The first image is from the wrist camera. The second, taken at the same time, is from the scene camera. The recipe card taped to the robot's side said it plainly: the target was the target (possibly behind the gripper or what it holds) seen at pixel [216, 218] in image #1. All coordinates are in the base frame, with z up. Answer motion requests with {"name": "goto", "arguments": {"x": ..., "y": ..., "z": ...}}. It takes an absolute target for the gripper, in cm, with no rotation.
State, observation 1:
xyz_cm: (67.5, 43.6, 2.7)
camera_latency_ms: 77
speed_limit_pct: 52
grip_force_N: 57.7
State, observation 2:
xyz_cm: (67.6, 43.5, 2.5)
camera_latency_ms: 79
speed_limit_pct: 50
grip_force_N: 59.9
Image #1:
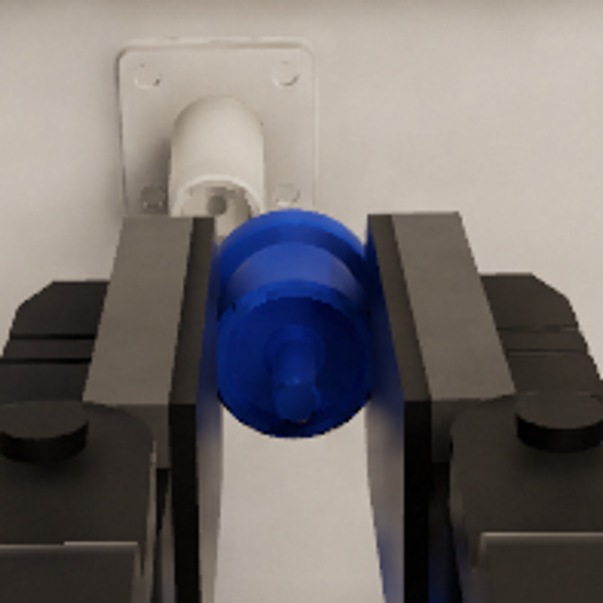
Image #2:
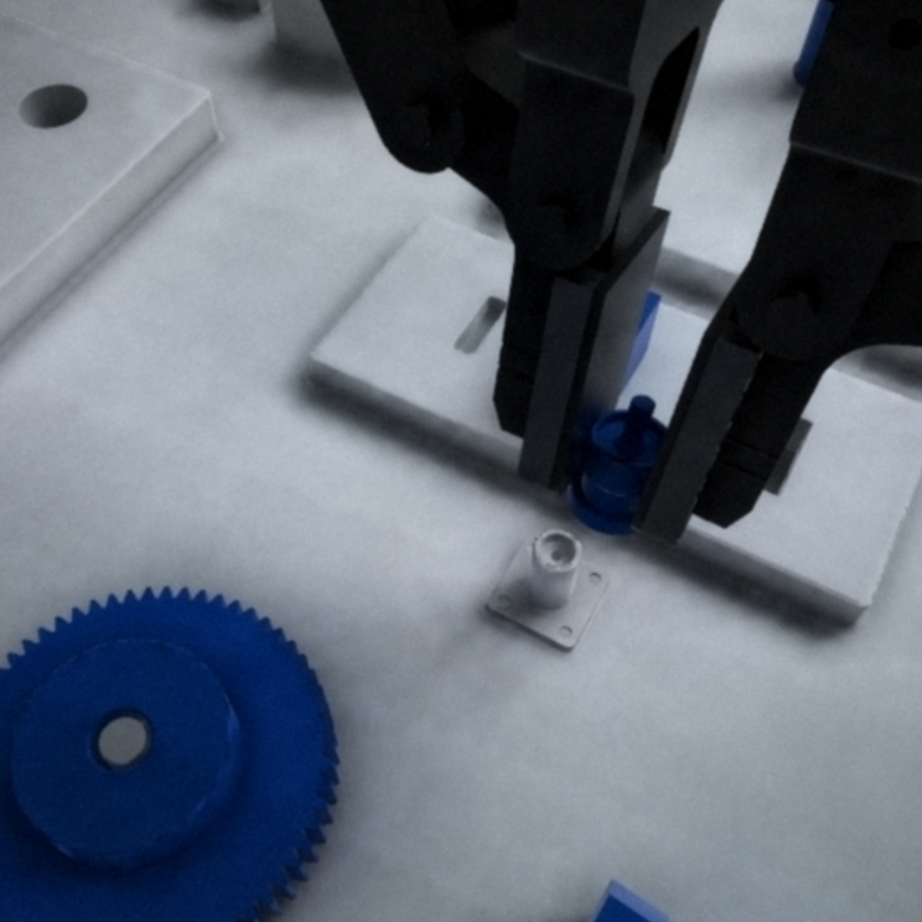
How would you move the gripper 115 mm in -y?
{"name": "goto", "arguments": {"x": 67.6, "y": 32.0, "z": 2.5}}
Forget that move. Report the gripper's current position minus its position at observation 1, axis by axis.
(0.1, -0.1, -0.2)
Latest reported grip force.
59.9 N
